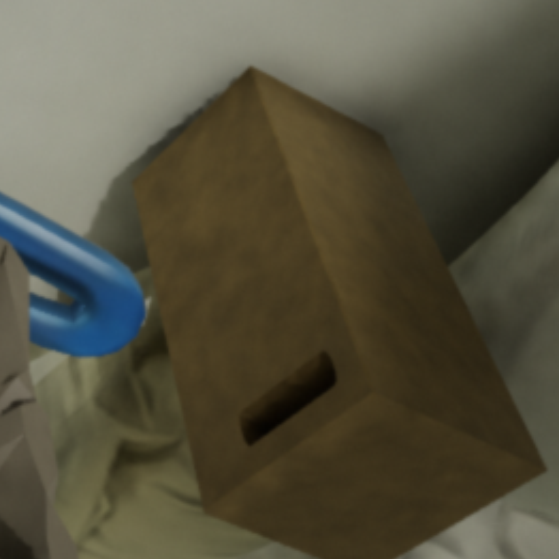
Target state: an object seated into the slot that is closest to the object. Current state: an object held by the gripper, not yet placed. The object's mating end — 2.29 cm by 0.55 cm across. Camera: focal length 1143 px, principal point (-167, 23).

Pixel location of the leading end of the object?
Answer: (133, 331)
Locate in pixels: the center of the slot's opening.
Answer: (286, 399)
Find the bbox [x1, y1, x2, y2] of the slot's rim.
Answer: [237, 347, 339, 449]
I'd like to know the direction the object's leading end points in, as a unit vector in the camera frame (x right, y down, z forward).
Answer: [0.85, 0.47, 0.21]
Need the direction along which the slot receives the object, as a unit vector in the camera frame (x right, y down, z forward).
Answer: [0.87, 0.42, 0.25]
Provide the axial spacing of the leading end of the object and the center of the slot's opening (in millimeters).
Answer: 34.5
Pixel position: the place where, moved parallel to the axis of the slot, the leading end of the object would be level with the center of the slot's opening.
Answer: (276, 393)
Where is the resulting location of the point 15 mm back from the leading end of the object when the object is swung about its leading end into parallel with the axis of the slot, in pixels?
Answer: (68, 302)
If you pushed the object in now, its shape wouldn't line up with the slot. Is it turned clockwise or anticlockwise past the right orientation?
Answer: It's turned anticlockwise past it.
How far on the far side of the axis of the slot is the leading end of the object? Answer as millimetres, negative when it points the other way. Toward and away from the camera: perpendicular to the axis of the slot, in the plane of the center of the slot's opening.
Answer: +3.0
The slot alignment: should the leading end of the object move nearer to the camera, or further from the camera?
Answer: nearer
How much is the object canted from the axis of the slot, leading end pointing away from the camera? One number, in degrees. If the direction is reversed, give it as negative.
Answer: -2
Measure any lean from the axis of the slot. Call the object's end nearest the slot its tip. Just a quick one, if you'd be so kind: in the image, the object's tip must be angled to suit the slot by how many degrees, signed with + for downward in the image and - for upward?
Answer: -4°
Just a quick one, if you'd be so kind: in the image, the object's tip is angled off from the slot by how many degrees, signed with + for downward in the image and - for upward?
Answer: +4°
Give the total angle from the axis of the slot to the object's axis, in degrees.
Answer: 4
